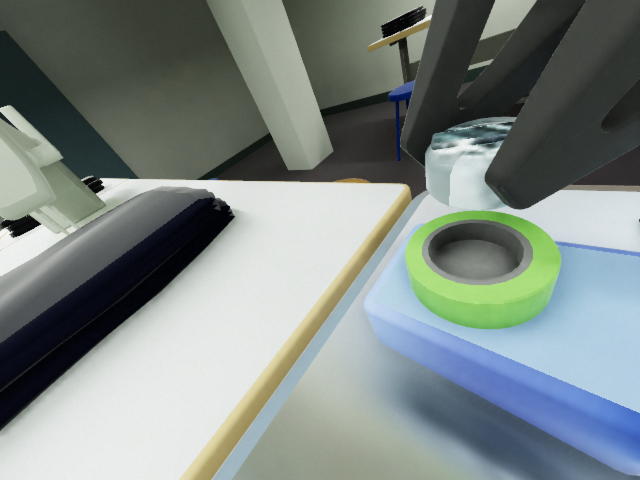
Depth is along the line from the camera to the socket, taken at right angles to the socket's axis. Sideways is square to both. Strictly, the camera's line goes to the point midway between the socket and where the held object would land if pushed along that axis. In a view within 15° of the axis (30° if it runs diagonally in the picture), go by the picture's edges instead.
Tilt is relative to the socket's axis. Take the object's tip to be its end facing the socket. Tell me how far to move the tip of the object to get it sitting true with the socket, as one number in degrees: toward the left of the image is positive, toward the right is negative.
-4°

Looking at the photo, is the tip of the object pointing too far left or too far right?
It's pointing too far left.

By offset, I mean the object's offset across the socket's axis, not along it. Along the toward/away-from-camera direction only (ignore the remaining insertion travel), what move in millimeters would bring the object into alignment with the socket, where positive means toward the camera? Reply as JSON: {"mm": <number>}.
{"mm": 1}

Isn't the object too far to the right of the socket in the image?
Yes

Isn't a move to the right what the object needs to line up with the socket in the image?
No

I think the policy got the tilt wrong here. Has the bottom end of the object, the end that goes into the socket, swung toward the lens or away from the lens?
away
